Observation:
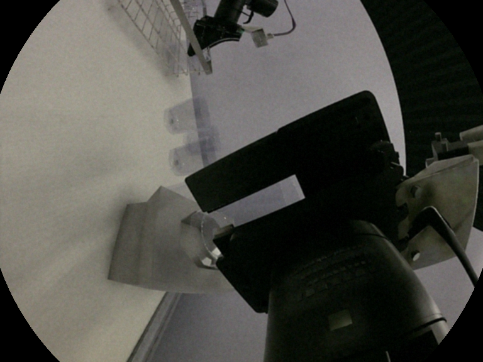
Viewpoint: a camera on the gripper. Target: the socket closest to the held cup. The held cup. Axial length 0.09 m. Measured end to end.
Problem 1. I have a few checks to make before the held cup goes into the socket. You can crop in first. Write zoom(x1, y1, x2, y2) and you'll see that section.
zoom(110, 160, 260, 310)
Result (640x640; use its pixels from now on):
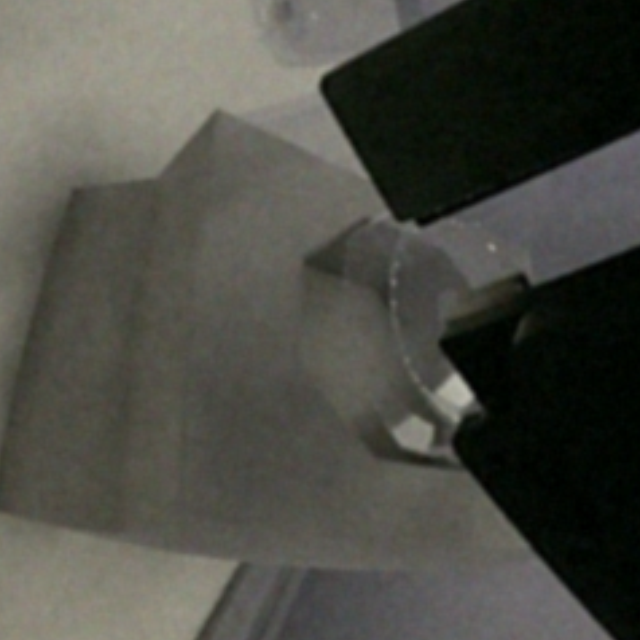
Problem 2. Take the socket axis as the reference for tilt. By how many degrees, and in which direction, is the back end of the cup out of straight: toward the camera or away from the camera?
4°, away from the camera
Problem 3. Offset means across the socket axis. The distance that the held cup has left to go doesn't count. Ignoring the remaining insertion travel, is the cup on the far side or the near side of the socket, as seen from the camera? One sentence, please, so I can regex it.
It is on the near side.
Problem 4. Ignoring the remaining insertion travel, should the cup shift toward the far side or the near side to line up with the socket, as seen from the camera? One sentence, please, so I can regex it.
It should shift toward the far side.
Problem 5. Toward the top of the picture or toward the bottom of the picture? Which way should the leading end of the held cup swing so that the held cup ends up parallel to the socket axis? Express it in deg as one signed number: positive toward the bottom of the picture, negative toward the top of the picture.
10
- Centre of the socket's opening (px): (411, 341)
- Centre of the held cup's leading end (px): (437, 331)
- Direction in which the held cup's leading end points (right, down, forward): [-0.84, 0.38, 0.37]
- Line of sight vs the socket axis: 46 degrees
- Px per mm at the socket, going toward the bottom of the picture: 3.7
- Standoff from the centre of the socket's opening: 23.2 mm
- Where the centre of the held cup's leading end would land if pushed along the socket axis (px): (378, 362)
